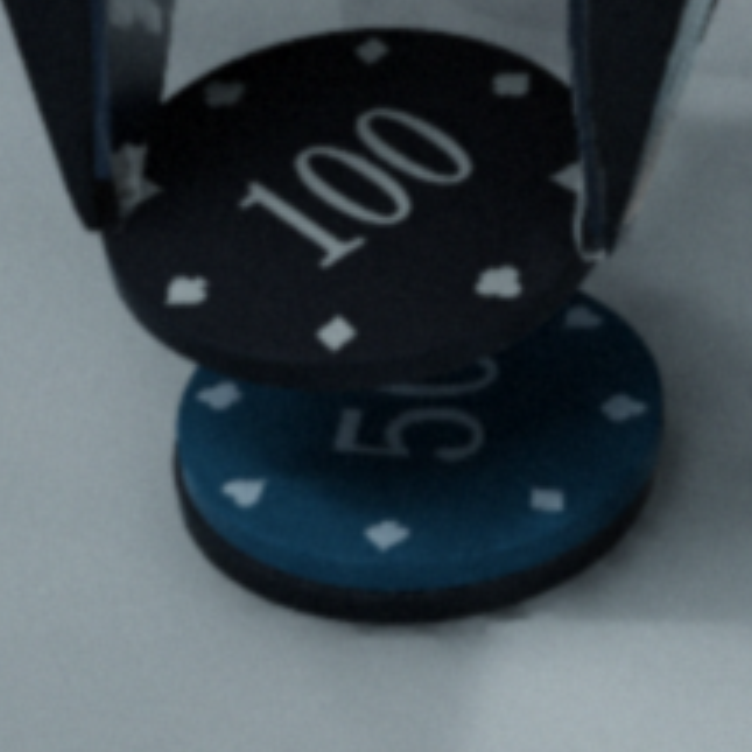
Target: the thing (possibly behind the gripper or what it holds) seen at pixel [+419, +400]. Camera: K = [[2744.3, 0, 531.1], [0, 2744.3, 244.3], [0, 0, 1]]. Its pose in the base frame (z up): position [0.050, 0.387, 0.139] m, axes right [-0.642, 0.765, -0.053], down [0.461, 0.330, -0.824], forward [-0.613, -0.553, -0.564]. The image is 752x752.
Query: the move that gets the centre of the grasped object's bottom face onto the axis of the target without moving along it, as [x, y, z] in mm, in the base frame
[-1.2, 3.3, 0.0]
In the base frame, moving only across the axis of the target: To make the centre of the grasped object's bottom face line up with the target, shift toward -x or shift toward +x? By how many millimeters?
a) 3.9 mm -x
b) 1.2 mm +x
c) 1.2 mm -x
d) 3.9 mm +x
c
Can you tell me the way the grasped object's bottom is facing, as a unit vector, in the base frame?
[-0.11, -0.07, -0.99]
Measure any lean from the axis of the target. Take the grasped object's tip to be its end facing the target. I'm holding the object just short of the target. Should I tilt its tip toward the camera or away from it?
Toward the camera.
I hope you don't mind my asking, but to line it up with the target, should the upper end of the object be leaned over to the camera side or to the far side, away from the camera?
Far side
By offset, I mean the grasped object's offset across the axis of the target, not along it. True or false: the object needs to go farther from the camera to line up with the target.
False
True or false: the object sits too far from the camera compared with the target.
True
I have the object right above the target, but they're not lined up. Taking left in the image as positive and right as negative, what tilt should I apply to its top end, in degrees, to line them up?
-2°
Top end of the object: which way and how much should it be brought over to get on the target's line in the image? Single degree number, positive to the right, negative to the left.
2°
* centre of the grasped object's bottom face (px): [359, 212]
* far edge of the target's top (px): [403, 262]
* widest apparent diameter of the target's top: 489 px
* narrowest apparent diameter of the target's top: 299 px
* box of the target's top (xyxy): [175, 261, 662, 561]
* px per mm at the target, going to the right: 12.7
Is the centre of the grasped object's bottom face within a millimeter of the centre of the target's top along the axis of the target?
no
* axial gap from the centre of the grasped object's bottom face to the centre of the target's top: 17.2 mm
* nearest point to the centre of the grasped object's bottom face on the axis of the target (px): [402, 219]
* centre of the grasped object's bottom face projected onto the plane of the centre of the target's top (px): [378, 393]
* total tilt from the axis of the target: 8°
